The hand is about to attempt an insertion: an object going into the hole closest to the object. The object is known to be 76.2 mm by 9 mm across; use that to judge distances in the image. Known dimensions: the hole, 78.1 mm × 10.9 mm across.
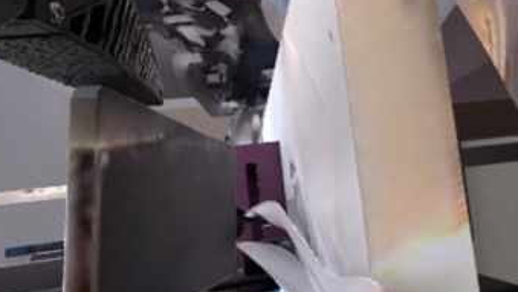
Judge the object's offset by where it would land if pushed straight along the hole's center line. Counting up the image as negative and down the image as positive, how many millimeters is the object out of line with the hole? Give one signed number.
+7 mm
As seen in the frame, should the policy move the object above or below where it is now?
Above
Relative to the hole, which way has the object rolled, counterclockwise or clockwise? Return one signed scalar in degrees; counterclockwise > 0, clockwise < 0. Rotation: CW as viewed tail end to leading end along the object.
-6
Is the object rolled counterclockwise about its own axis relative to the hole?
No
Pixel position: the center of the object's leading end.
[229, 209]
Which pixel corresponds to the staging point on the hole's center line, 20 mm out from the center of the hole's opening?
[255, 202]
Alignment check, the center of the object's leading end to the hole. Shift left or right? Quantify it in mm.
Right, 19 mm
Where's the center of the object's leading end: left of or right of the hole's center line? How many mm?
Left, 19 mm
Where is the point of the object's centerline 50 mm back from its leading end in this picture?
[205, 210]
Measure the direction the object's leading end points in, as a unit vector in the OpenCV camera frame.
[0.03, 0.10, 0.99]
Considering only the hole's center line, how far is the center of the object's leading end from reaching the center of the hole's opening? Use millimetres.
Can't tell exactly when looking along the axis: roughly 172 to 225 mm. A look from the side would settle it.
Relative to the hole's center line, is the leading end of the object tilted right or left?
Right
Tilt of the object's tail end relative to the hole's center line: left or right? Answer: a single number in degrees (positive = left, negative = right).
+13
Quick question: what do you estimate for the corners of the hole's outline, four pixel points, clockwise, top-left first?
[244, 163], [256, 162], [264, 242], [253, 244]
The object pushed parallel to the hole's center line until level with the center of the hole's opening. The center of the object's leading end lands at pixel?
[234, 209]
